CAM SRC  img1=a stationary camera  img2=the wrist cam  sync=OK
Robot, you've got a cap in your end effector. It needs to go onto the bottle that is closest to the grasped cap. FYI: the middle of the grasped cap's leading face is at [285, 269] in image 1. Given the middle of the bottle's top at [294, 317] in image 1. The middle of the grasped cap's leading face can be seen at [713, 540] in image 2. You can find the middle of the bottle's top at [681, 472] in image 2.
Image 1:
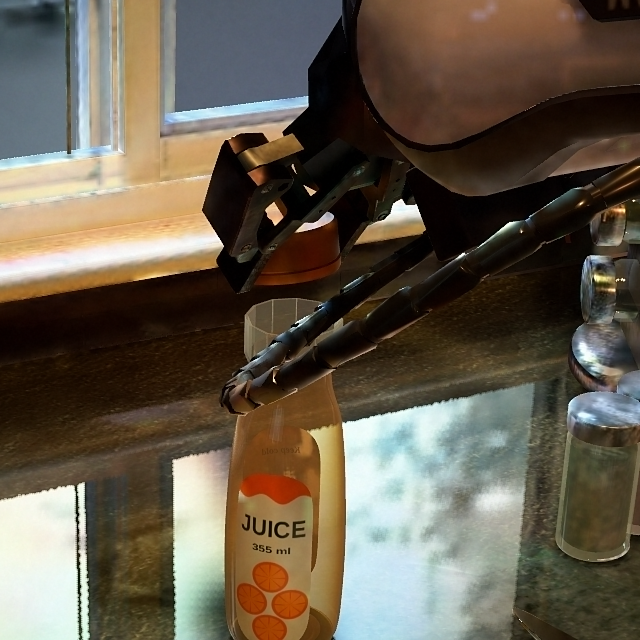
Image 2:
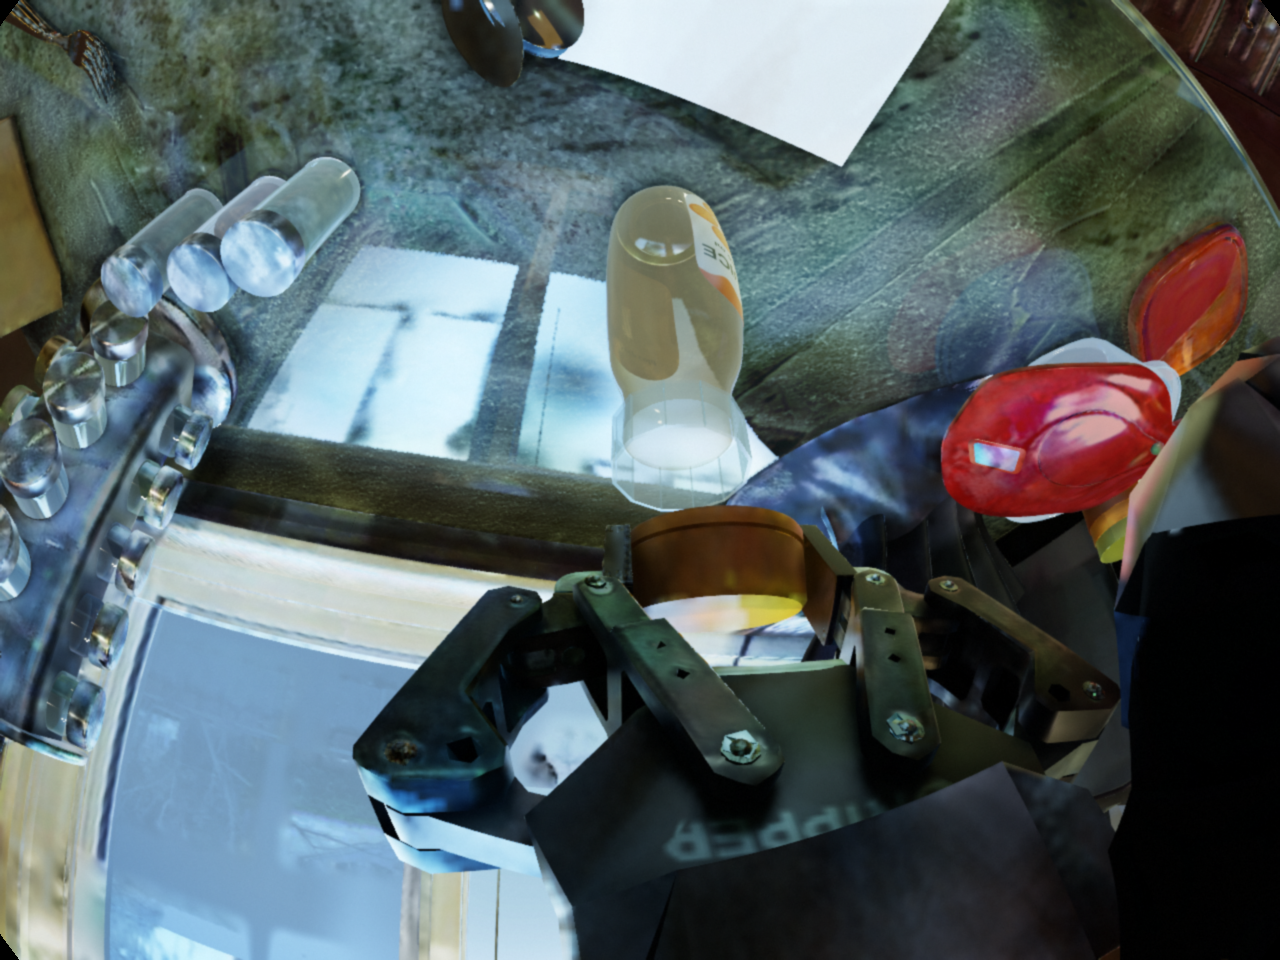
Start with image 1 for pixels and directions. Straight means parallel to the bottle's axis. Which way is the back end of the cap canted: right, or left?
It's canted left.

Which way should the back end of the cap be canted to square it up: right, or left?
It should be canted right.

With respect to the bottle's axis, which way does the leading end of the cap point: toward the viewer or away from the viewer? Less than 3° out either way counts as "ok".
toward

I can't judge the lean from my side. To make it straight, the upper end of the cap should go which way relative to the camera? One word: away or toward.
toward

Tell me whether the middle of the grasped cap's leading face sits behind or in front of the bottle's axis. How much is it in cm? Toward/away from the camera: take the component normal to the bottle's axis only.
in front, 0.7 cm

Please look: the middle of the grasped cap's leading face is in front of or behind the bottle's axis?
in front

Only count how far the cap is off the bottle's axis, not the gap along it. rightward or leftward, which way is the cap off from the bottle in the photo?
leftward
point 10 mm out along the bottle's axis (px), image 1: [294, 298]
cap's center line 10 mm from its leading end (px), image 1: [284, 249]
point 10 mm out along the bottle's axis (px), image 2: [683, 496]
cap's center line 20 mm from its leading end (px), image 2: [717, 604]
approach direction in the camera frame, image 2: [-0.01, -0.80, 0.61]
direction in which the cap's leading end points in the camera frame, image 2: [0.00, -0.89, 0.46]
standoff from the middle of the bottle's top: 2.8 cm
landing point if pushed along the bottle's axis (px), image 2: [706, 468]
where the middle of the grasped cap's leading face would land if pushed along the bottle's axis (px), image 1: [284, 323]

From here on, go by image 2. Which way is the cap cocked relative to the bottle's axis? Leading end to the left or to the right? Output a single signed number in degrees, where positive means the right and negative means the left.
2

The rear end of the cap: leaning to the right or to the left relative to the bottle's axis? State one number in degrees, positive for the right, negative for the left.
-2

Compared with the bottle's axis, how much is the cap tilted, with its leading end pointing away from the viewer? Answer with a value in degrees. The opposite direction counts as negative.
-10

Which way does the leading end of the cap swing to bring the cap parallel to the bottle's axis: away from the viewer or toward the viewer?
away
